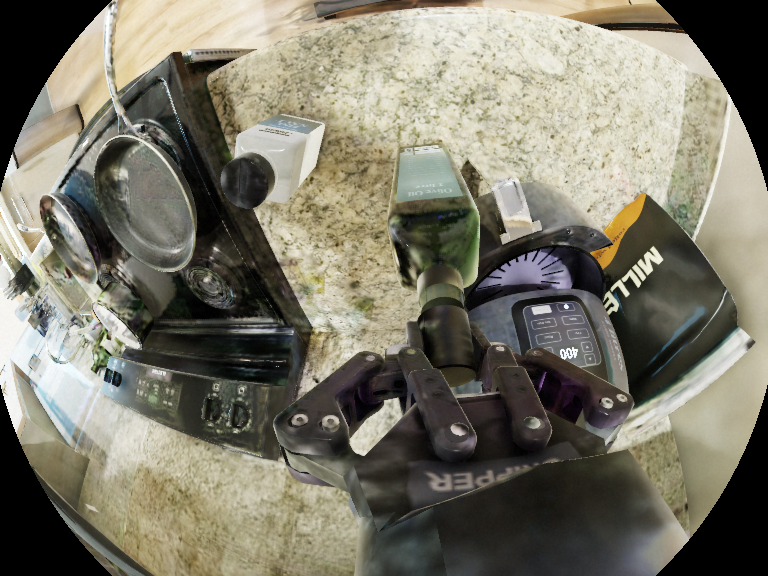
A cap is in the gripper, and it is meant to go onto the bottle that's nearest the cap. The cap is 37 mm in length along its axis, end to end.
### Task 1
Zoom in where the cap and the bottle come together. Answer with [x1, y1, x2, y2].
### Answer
[360, 280, 490, 410]
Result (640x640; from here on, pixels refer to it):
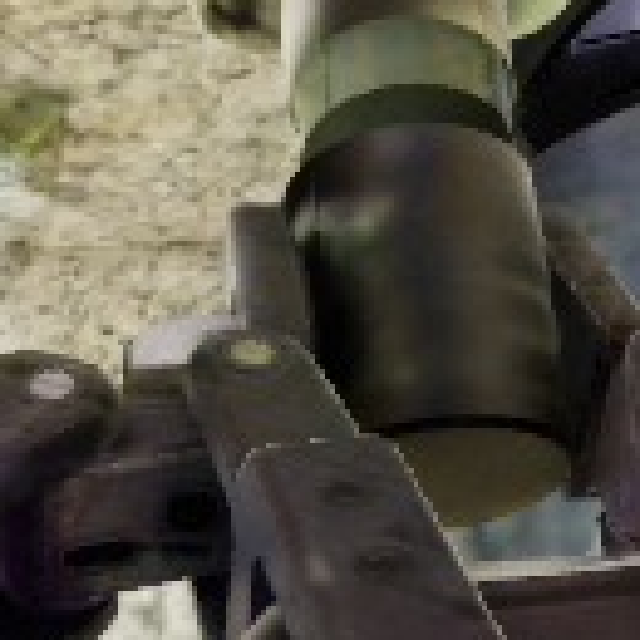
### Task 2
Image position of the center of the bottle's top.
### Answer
[407, 158]
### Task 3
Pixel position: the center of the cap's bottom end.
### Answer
[406, 200]
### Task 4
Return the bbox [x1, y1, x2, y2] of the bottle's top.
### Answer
[300, 82, 514, 225]
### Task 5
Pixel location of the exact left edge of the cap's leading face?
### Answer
[282, 215]
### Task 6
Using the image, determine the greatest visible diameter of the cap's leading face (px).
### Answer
251 px
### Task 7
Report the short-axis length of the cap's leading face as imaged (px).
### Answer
142 px
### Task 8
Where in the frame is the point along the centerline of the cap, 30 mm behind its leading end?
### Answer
[431, 423]
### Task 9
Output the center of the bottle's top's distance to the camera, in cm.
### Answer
17.2 cm
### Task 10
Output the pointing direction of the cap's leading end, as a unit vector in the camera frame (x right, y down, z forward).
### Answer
[0.03, -0.75, 0.67]
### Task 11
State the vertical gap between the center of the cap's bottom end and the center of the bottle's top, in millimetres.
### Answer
9 mm
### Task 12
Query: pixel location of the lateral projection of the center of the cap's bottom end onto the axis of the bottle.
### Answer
[412, 212]
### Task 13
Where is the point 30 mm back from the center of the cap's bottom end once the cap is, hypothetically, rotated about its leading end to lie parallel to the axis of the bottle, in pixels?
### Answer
[423, 414]
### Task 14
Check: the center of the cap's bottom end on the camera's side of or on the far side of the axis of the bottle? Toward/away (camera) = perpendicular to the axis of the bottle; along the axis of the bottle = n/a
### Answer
Camera's side
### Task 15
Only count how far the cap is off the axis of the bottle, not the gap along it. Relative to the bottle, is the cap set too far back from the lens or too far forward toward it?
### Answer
Too far forward toward the lens, 2 mm.
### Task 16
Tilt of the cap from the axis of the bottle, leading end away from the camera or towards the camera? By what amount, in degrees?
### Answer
Towards, 4.9 deg
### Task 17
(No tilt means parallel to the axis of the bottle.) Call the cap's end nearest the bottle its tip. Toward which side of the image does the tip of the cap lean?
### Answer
Left
